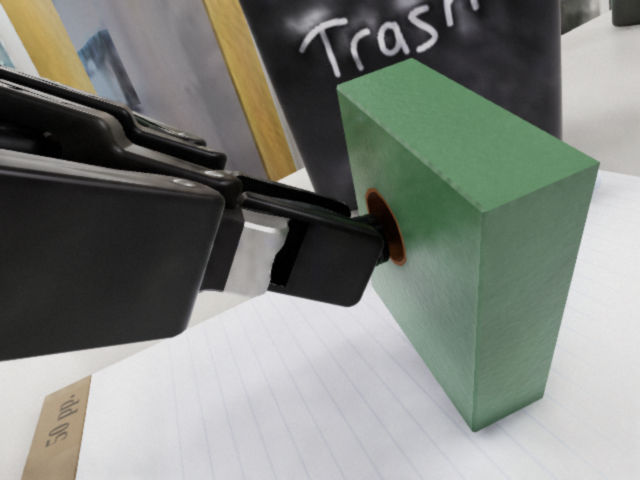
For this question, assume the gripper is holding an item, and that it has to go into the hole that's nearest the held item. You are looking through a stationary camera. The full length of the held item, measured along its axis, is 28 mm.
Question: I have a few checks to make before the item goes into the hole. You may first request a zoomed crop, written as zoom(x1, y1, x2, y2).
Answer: zoom(310, 140, 470, 300)
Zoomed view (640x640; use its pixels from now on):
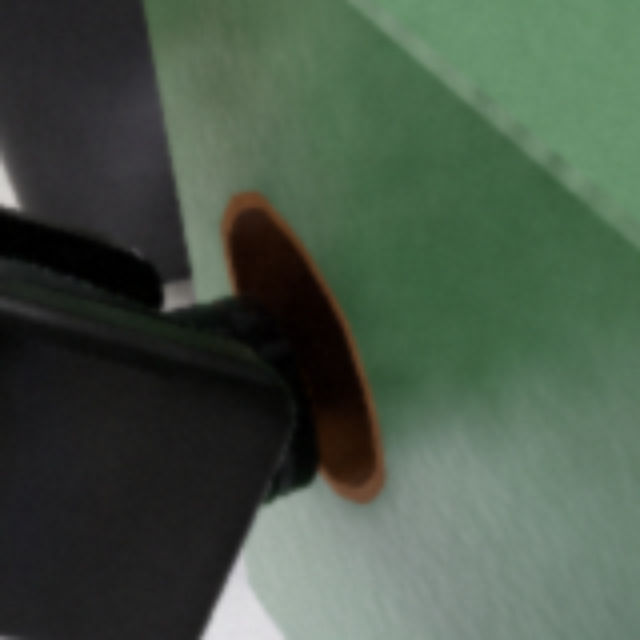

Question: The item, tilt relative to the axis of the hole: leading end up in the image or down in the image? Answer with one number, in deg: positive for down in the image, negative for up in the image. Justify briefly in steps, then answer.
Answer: Leading end at [277, 388]
10 mm back along its center line: [150, 431]
If it were straight, that would be at [153, 441]
The difference has a component of 10.1 px up in the image
At about 13.95 px/mm, that's 10.1 / 13.95 = 0.7 mm
Its tail end leans asin(0.7 / 10) = 4° that way, so its leading end points down in the image
Answer: 4

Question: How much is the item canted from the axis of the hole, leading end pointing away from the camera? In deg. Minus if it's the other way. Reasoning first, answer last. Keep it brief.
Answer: Leading end at [277, 388]
10 mm back along its center line: [150, 431]
If it were straight, that would be at [153, 441]
The difference has a component of 0.7 px closer to the camera
At about 2.79 px/mm, that's 0.7 / 2.79 = 0.3 mm
Its tail end leans asin(0.3 / 10) = 2° that way, so its leading end points farther from the camera
Answer: 2
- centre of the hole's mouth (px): [299, 349]
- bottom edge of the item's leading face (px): [311, 486]
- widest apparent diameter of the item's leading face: 207 px
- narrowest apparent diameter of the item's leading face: 61 px
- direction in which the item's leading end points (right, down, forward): [0.93, -0.31, 0.18]
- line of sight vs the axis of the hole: 73 degrees
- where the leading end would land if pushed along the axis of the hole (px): [303, 377]
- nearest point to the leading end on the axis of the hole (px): [272, 360]
